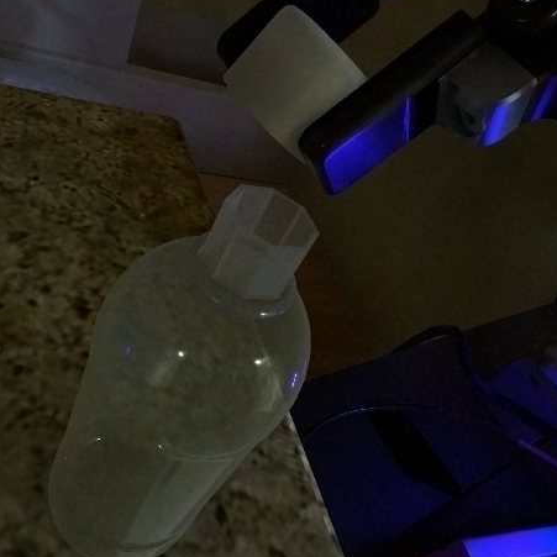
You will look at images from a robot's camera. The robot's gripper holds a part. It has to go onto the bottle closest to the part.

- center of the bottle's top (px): (273, 216)
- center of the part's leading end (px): (270, 123)
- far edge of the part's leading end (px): (271, 114)
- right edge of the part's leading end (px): (316, 168)
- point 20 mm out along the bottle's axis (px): (316, 140)
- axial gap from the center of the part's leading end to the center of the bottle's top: 14.1 mm
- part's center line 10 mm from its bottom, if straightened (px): (291, 80)
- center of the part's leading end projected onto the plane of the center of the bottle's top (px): (245, 175)

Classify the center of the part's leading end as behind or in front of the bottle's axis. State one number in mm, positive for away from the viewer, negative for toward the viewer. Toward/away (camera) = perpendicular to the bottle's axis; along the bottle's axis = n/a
10.3

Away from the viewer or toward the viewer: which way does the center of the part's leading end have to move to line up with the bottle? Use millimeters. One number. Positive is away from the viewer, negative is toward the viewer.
-10.3

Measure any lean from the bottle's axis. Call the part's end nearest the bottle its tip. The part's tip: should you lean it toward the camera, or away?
away

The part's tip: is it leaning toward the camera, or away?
toward

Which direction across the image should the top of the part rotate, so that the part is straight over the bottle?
Left

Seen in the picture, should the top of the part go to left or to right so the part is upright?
left
